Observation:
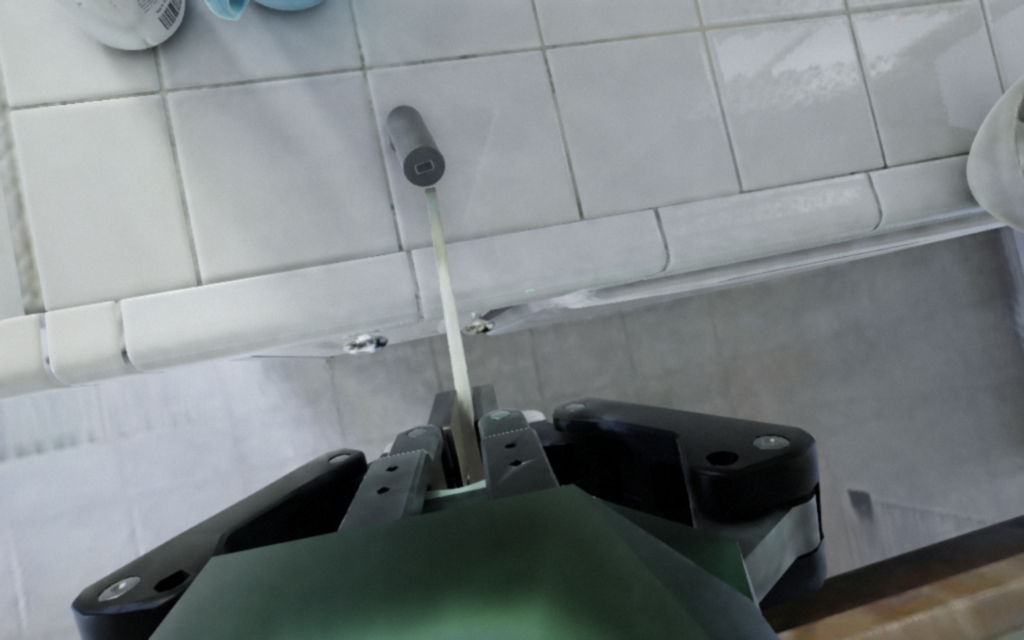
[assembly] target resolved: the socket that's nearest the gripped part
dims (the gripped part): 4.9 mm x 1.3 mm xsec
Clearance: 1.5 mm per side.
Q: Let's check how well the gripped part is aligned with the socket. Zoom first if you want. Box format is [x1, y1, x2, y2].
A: [370, 150, 470, 250]
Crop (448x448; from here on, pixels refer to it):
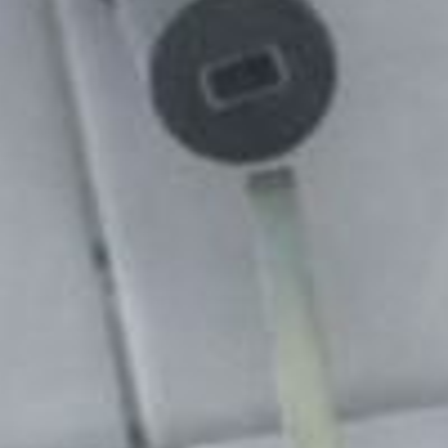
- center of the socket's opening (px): [244, 77]
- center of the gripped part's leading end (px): [269, 174]
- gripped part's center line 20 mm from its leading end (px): [287, 286]
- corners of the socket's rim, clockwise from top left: [202, 70], [273, 47], [285, 83], [215, 106]
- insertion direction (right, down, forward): [-0.30, -0.60, 0.74]
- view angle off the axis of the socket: 24°
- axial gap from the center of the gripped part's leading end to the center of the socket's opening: 4.5 mm
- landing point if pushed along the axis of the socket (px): [261, 157]

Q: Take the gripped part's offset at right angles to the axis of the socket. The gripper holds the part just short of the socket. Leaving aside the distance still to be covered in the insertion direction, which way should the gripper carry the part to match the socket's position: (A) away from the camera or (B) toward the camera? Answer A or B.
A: B

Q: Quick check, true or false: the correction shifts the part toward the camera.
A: True

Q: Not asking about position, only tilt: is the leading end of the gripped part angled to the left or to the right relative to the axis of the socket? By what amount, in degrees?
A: 8° right

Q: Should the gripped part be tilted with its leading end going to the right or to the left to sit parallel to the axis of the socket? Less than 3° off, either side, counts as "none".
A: left

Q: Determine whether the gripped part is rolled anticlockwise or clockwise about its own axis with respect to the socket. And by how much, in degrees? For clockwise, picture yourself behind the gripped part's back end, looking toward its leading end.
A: 6° clockwise

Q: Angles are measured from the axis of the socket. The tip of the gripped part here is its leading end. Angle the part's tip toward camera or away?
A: away

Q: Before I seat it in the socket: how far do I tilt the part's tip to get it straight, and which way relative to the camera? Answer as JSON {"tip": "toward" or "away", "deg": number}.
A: {"tip": "away", "deg": 6}
